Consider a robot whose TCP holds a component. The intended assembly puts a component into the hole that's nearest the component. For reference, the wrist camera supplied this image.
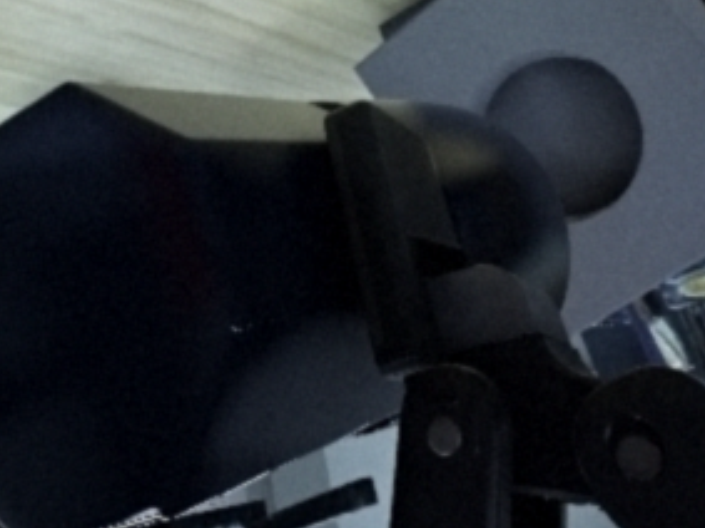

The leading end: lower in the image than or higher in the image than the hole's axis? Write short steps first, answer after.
Leading end at (424, 242), hole at (547, 136)
Gap along the axis ≈ 146.9 mm
Pushed straight in, it lands at (531, 197)
Its miss has a component of 61.9 px down in the image
Scale that way ≈ 2.21 px/mm
Offset = 61.9 / 2.21 = 28.0 mm
Answer: lower
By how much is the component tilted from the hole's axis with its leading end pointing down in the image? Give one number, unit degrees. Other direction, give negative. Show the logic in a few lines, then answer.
Leading end at (424, 242)
50 mm back along its center line: (345, 256)
If it were straight, that would be at (346, 275)
The difference has a component of 19.0 px up in the image
At about 4.75 px/mm, that's 19.0 / 4.75 = 4.0 mm
Its tail end leans asin(4.0 / 50) = 5° that way, so its leading end points down in the image
Answer: +5
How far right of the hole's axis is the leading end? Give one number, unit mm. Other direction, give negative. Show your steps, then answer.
Leading end at (424, 242), hole at (547, 136)
Gap along the axis ≈ 146.9 mm
Pushed straight in, it lands at (531, 197)
Its miss has a component of 17.2 px left
Scale that way ≈ 2.26 px/mm
Offset = 17.2 / 2.26 = 7.6 mm
Answer: -7.6
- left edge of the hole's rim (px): (461, 135)
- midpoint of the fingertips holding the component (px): (218, 180)
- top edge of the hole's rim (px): (544, 49)
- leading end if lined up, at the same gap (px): (449, 141)
